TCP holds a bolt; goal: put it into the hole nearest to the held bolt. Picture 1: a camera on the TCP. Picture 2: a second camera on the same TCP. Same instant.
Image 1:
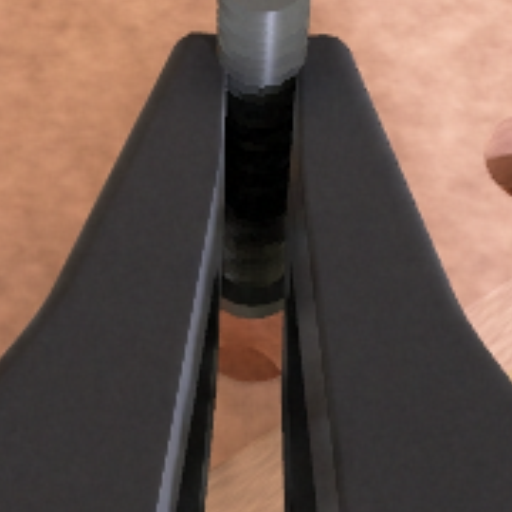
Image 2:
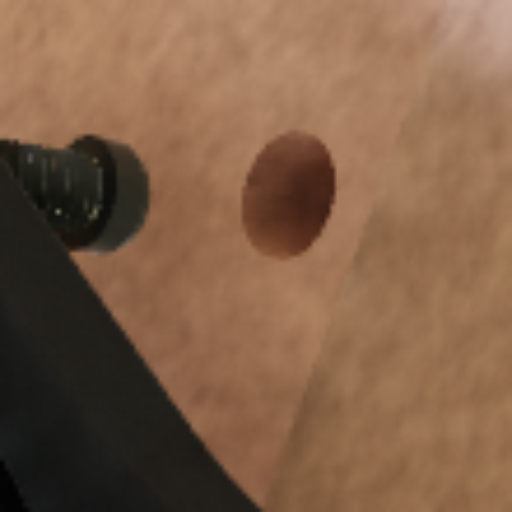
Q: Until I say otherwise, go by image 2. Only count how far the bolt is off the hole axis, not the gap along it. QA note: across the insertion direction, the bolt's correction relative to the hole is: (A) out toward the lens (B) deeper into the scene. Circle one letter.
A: B
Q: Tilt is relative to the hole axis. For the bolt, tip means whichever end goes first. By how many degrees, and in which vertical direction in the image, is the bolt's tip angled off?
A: 4° up
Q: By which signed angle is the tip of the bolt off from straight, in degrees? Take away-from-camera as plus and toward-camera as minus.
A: -3°
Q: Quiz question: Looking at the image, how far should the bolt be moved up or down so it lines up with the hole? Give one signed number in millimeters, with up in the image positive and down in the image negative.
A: +3.6 mm
